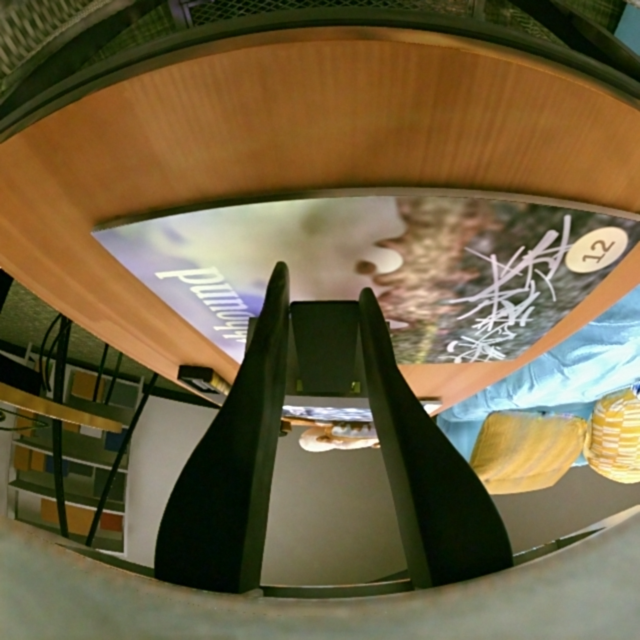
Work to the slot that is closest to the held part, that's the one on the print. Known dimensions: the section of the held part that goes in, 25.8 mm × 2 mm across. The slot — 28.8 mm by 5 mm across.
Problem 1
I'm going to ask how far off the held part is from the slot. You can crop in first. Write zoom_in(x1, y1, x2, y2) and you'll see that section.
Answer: zoom_in(240, 280, 390, 430)
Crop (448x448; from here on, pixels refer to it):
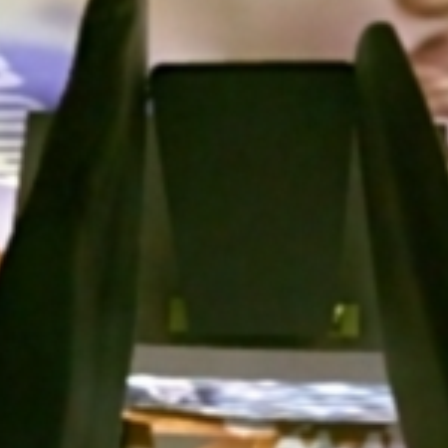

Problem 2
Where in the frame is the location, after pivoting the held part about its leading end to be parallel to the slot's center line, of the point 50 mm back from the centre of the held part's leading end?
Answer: (267,251)

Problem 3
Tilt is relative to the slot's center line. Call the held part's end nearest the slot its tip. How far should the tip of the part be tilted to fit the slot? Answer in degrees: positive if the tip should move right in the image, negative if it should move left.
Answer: -2°

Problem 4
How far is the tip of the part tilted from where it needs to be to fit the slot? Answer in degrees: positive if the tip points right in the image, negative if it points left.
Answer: +2°

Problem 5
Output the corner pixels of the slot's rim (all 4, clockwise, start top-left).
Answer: (187,302), (341,306), (341,333), (186,328)

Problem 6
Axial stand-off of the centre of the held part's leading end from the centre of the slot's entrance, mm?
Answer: Hard to tell from nearly end-on: about 4 to 23 mm. A look from the side would settle it.

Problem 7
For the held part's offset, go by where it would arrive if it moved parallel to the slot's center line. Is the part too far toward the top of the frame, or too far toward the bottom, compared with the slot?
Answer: Too far toward the bottom

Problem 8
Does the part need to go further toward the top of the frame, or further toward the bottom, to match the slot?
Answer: Further toward the top

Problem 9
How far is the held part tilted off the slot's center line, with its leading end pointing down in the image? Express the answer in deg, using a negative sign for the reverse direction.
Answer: 17

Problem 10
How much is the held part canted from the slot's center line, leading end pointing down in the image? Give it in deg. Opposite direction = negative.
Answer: 17

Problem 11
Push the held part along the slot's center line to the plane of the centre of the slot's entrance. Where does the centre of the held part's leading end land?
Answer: (261,338)

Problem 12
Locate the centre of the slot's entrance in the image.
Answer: (264,318)

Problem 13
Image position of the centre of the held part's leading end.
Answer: (262,330)

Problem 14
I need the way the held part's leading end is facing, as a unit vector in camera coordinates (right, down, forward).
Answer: [0.04, 0.65, 0.76]

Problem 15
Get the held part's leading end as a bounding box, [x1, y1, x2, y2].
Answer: [190, 323, 334, 335]
